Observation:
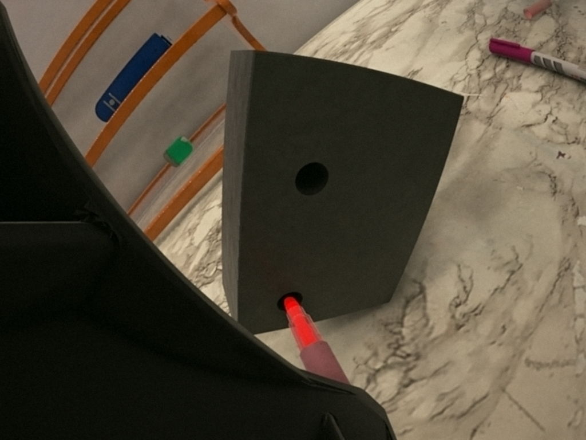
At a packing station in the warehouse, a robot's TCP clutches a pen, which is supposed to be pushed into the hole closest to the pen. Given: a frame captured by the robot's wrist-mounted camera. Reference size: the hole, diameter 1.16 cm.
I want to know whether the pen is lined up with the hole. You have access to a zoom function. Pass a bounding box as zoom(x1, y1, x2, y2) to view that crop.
zoom(250, 270, 370, 390)
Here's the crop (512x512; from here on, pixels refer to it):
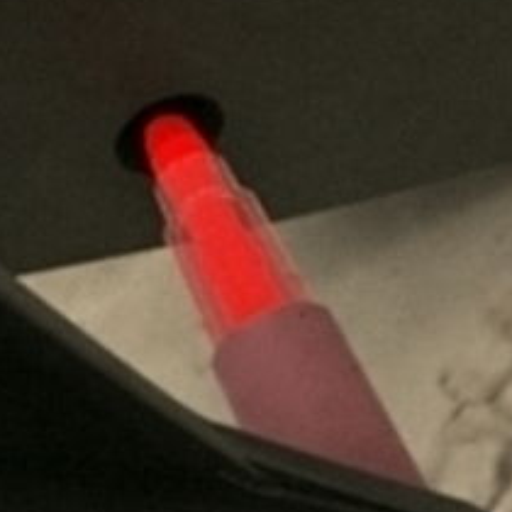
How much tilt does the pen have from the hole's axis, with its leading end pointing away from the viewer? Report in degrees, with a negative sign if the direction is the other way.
0
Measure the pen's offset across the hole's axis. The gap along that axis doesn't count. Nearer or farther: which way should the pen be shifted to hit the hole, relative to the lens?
Farther
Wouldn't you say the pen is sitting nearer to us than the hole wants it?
Yes
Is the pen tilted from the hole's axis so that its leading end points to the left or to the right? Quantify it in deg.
0°
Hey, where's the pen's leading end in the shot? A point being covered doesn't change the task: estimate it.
[162, 119]
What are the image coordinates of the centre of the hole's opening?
[169, 135]
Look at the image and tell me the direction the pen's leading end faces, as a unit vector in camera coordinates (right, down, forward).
[-0.35, -0.52, 0.78]
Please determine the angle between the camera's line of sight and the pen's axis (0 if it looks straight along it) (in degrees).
51°
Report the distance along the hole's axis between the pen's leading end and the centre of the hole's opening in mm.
2.8 mm
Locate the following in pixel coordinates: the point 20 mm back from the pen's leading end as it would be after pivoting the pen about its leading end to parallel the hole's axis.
[245, 284]
